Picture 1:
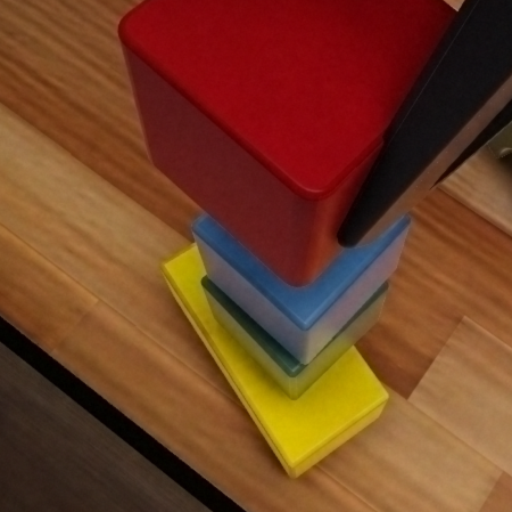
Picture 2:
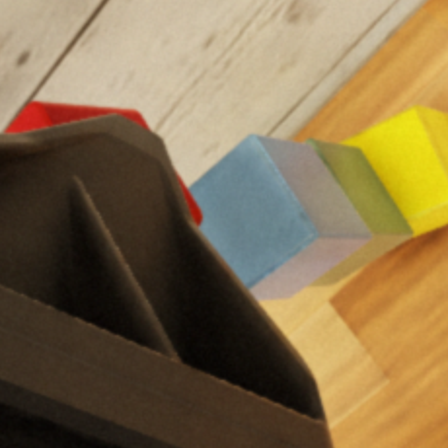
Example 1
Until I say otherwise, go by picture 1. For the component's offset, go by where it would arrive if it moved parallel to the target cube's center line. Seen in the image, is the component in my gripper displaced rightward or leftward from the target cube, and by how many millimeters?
Leftward, 1.3 mm

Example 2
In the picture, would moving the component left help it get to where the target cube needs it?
No

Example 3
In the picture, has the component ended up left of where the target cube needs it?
Yes

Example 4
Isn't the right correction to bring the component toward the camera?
No

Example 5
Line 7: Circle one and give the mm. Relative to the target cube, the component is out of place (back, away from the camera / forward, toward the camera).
Forward, toward the camera, 4.4 mm

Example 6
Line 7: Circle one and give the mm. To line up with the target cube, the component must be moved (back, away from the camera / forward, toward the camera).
Back, away from the camera, 4.4 mm

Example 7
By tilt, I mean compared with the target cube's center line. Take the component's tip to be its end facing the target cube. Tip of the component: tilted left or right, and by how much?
Left by 4°

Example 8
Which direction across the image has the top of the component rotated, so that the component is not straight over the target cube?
Right
